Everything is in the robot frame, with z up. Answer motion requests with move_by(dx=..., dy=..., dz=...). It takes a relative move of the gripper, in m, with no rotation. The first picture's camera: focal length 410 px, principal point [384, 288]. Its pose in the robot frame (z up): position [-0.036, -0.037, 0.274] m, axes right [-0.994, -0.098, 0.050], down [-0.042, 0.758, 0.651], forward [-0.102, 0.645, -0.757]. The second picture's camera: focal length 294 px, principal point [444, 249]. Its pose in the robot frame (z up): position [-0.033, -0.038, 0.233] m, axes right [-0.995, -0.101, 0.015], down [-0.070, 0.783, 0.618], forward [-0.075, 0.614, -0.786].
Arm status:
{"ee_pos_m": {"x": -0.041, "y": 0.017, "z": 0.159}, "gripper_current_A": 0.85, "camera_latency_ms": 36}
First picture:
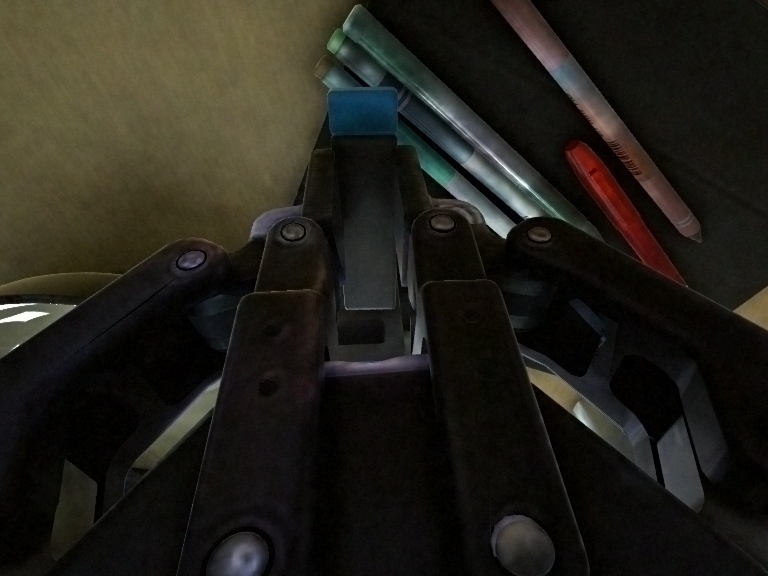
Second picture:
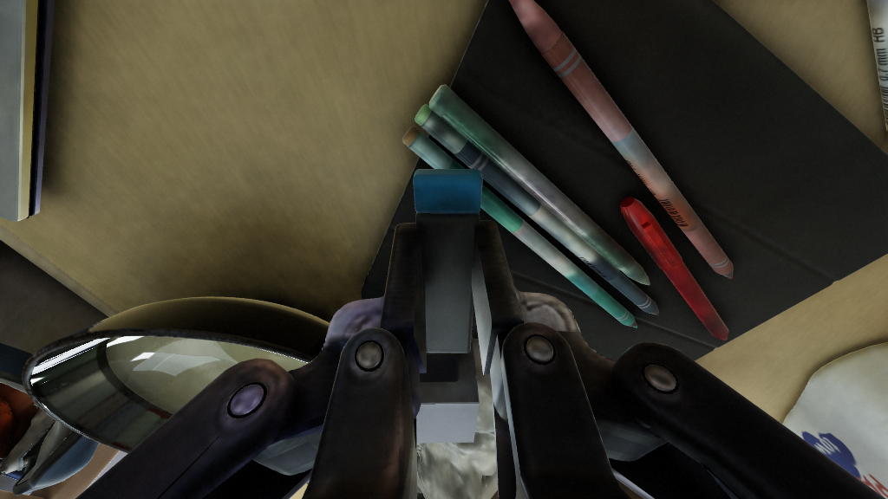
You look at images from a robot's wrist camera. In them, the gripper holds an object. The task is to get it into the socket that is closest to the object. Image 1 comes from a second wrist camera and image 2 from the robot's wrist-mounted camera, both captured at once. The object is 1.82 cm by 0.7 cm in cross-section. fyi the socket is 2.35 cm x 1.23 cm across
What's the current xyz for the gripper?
{"x": -0.041, "y": 0.017, "z": 0.159}
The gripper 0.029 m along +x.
move_by(dx=0.029, dy=0.000, dz=0.000)
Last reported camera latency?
36 ms
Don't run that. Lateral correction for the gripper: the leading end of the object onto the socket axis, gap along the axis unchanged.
move_by(dx=0.007, dy=0.001, dz=0.002)
